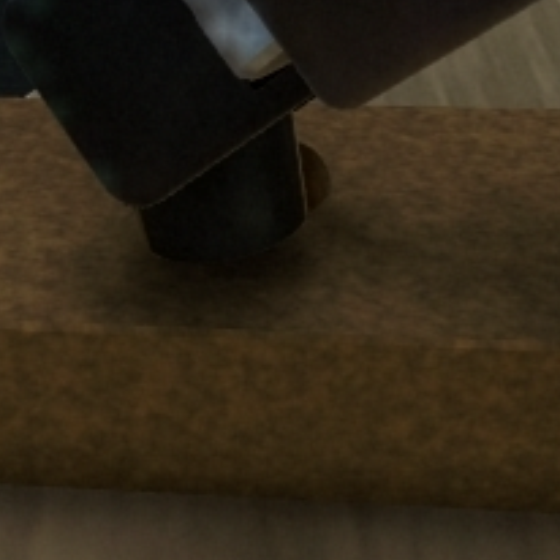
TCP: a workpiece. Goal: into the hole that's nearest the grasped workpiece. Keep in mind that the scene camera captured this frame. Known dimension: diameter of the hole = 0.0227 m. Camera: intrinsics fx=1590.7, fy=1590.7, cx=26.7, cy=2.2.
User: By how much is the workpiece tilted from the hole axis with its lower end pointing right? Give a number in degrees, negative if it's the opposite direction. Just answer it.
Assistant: 12
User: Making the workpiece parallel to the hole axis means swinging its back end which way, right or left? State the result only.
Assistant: Right
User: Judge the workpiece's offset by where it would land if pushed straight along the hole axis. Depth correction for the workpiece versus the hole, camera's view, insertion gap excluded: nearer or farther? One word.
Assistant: farther
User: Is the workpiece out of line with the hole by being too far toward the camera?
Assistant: Yes
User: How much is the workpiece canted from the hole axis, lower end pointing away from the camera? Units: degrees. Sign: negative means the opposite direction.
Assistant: -8
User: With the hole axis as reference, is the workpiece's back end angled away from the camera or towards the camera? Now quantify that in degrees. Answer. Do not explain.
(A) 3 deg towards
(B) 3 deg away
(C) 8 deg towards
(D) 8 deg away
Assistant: D
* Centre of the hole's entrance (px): [219, 175]
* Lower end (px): [226, 227]
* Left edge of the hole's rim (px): [107, 172]
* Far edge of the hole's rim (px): [220, 123]
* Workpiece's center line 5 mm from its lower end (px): [215, 178]
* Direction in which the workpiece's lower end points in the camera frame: [0.23, 0.94, 0.24]
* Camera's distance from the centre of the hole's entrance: 16.7 cm
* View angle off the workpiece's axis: 67 deg
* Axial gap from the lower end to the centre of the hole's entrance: 3.1 mm
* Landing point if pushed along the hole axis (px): [225, 255]
